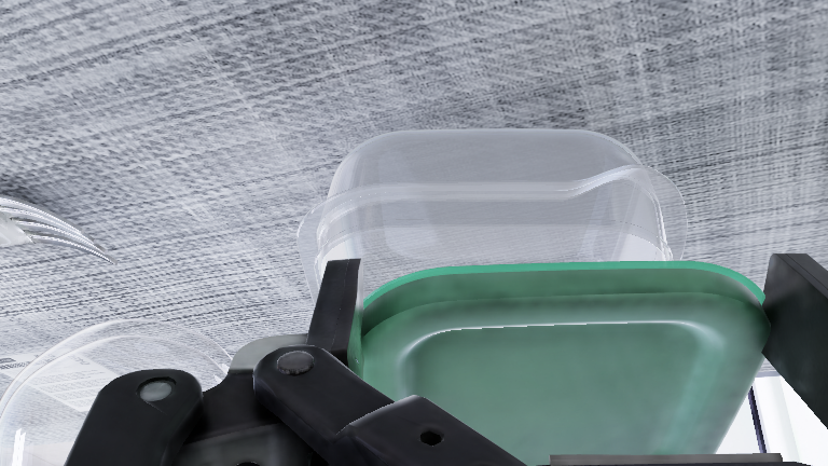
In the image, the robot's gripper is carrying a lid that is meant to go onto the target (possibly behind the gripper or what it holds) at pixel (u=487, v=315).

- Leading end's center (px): [545, 391]
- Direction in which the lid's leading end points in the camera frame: [-0.01, -0.71, 0.70]
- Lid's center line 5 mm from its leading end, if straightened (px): [547, 411]
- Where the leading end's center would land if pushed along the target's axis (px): [539, 312]

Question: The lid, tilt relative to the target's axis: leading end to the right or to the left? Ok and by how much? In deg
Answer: Left, 3 degrees

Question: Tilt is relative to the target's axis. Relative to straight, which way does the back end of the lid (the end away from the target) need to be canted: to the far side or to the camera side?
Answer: Far side

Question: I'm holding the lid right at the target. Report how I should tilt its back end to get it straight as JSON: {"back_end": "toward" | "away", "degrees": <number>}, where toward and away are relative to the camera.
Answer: {"back_end": "away", "degrees": 12}
